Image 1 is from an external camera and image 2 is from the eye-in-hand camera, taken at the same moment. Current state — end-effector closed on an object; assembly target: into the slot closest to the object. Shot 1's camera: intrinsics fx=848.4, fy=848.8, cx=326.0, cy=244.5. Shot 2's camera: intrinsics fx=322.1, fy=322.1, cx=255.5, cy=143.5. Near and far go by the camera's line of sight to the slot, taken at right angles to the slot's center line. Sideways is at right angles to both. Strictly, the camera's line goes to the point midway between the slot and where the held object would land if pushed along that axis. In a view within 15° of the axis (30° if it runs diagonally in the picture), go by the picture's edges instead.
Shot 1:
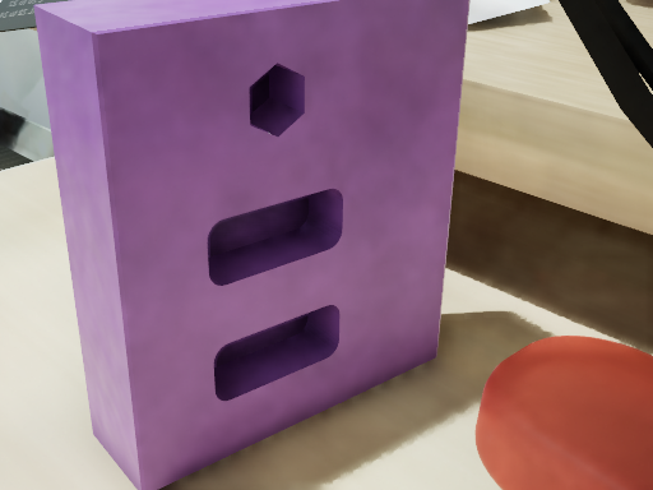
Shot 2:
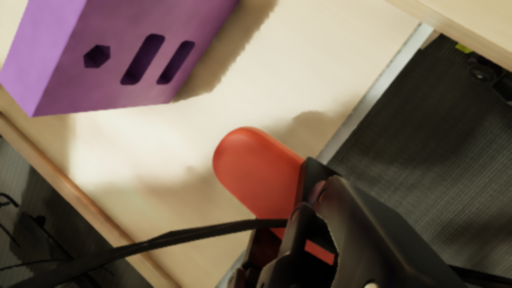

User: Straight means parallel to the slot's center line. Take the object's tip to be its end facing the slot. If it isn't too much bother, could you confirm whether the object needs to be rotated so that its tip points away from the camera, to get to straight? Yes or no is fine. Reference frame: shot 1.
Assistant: Yes
